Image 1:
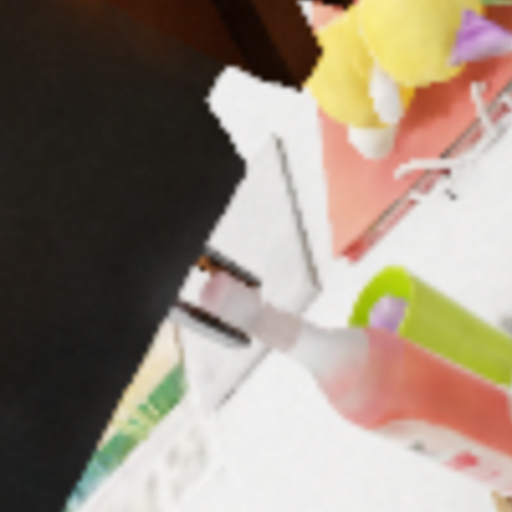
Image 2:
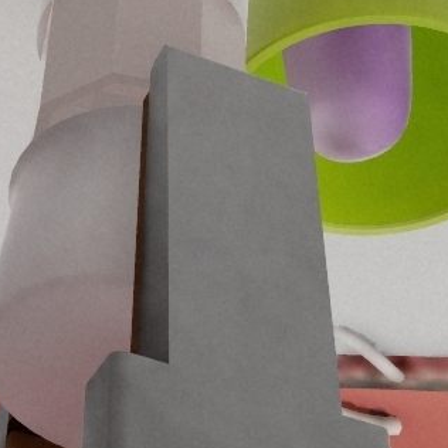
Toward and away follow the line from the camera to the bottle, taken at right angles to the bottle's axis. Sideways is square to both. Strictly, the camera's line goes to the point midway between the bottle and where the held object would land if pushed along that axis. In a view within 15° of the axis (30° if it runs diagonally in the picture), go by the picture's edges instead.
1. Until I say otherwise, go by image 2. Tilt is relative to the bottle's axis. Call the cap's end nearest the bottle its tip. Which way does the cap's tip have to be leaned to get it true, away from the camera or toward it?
Toward

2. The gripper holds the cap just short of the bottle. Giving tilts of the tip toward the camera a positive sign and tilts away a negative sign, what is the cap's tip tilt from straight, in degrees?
-2°

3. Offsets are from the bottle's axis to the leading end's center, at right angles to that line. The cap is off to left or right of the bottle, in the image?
Right

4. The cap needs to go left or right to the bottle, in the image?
Left

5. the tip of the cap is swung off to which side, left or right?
right

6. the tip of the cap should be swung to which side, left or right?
left
